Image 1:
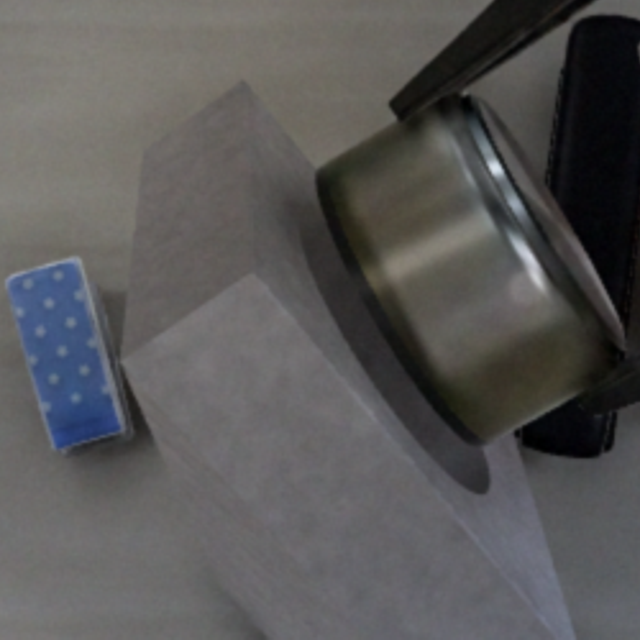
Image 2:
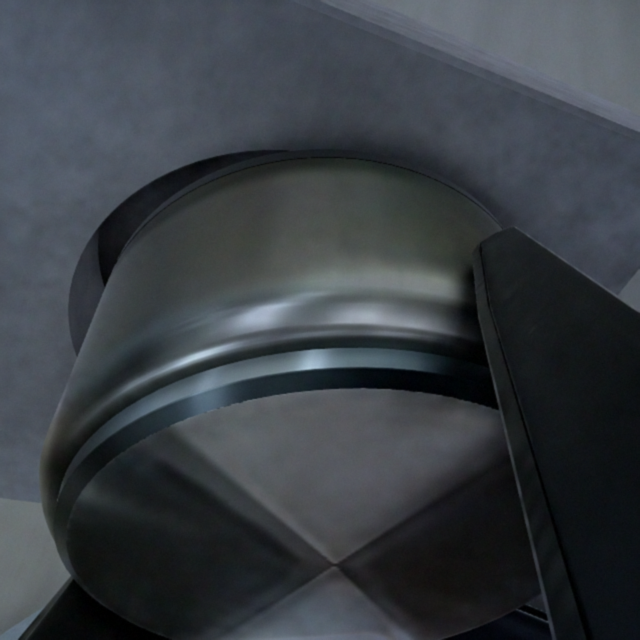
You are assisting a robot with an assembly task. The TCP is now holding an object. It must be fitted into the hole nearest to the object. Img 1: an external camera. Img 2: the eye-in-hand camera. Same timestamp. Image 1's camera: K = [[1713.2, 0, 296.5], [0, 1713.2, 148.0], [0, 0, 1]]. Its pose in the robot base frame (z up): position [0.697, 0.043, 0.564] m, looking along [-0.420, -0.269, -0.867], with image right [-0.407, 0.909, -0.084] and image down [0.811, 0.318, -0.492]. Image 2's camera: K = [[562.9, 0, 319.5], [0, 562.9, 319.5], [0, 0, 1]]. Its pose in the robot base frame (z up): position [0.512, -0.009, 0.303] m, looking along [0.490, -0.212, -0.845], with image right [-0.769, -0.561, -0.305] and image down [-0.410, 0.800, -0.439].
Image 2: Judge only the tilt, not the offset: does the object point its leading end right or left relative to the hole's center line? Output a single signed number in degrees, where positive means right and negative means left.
+2
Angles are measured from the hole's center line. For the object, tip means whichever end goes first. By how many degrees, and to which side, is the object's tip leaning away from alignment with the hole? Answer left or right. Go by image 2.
2 degrees, right
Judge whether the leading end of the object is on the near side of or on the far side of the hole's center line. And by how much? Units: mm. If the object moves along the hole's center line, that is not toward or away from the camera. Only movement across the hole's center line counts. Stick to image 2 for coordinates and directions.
3.2 mm to the near side
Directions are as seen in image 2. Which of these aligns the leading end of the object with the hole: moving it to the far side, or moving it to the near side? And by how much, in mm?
3.2 mm to the far side
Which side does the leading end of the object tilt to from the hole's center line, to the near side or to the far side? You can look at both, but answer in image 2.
near side
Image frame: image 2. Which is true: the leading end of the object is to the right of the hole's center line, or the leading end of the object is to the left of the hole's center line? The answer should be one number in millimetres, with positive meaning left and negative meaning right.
-7.4
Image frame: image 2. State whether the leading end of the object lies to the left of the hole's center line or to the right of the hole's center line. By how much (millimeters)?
7.4 mm right
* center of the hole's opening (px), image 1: [396, 351]
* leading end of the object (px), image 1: [402, 304]
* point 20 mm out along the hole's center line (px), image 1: [471, 301]
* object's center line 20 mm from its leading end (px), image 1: [480, 259]
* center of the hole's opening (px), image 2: [276, 341]
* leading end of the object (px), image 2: [319, 346]
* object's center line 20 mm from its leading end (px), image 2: [325, 441]
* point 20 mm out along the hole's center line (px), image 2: [280, 423]
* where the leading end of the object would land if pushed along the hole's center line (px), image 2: [316, 323]
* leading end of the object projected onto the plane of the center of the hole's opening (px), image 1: [378, 320]
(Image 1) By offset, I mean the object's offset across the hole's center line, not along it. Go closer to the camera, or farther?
Closer.
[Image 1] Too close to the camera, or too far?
Too far.
